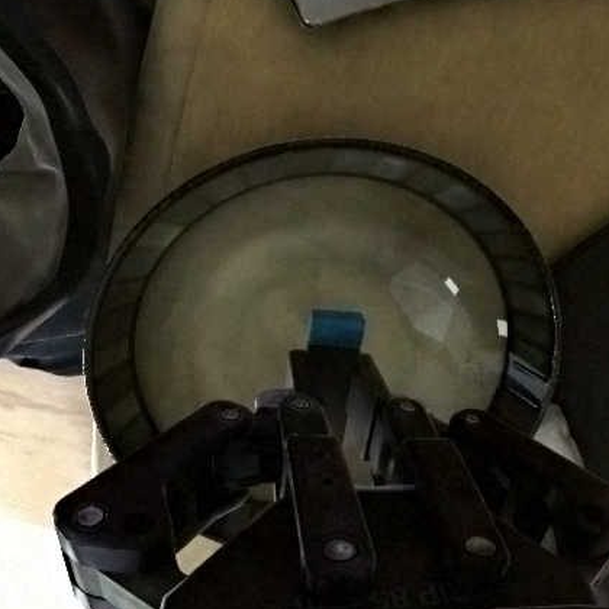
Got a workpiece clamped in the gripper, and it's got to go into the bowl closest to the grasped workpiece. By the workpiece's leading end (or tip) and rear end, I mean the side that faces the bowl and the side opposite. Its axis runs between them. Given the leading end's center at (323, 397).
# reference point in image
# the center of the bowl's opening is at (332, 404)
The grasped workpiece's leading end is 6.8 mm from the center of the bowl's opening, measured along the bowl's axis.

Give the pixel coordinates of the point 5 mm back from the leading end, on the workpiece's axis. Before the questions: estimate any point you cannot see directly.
(325, 405)
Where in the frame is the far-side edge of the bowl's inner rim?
(353, 553)
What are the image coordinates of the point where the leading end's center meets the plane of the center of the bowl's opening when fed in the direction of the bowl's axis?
(322, 388)
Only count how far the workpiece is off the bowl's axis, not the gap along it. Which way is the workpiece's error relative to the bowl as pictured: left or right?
Left
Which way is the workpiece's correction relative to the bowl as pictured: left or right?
Right
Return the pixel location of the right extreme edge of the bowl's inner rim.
(555, 363)
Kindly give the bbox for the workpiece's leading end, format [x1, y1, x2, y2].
[290, 307, 363, 470]
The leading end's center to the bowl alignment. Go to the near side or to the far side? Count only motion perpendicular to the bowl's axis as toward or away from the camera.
Far side
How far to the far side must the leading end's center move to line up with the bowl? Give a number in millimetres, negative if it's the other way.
8.5
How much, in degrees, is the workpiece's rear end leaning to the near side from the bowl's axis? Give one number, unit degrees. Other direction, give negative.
0
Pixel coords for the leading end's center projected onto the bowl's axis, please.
(333, 414)
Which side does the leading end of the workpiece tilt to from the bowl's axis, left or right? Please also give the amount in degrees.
Left, 1 degree
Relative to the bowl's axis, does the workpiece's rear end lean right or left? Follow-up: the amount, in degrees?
Right, 1 degree
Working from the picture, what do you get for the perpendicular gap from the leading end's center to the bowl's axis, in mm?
8.9 mm
